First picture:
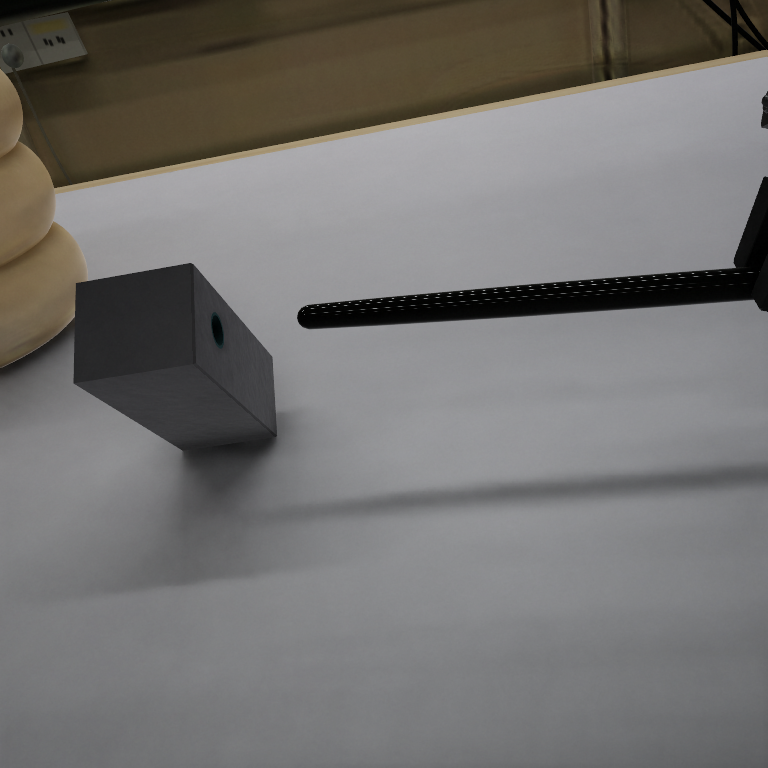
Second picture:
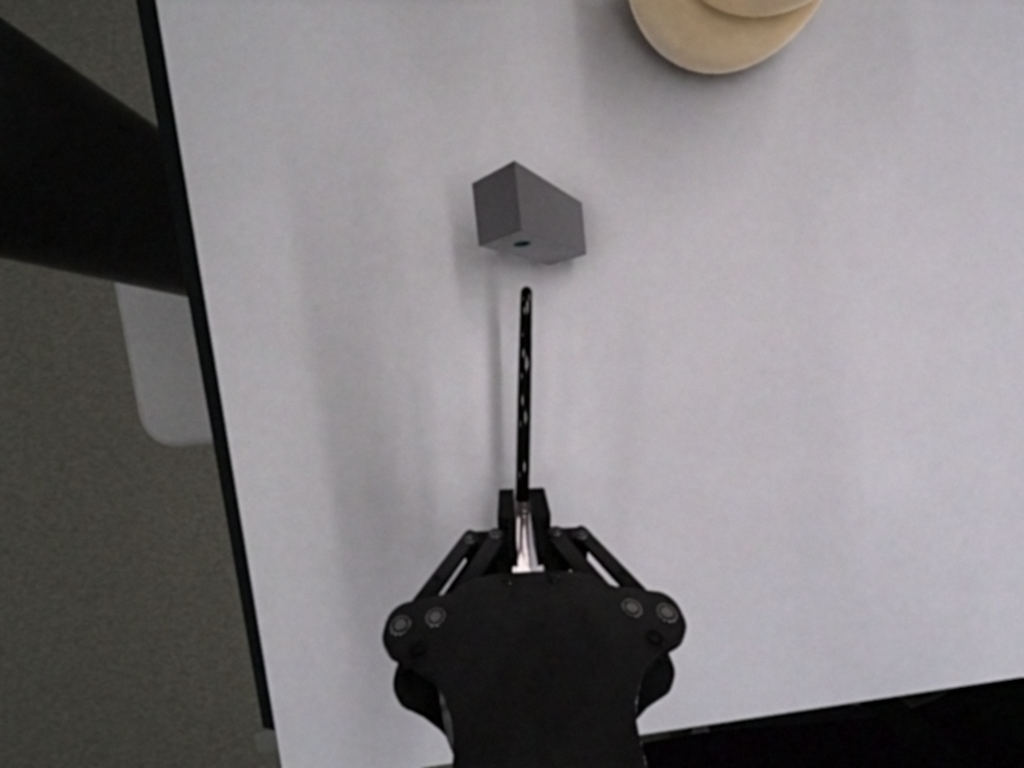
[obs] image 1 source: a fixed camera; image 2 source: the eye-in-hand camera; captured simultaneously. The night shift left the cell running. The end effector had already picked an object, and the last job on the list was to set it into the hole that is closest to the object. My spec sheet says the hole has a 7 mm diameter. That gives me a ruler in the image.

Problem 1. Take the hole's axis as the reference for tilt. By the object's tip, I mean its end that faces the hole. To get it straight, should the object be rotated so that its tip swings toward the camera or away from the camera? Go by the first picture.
Toward the camera

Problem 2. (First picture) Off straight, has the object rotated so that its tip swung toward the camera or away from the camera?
Away from the camera

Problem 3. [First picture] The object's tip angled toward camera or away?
away

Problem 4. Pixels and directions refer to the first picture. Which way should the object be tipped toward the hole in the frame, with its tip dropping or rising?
dropping

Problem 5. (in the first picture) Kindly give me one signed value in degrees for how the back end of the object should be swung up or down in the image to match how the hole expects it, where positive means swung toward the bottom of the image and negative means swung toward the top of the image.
-4.6°

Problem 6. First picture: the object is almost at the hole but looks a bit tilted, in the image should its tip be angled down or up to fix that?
its tip should be angled down.
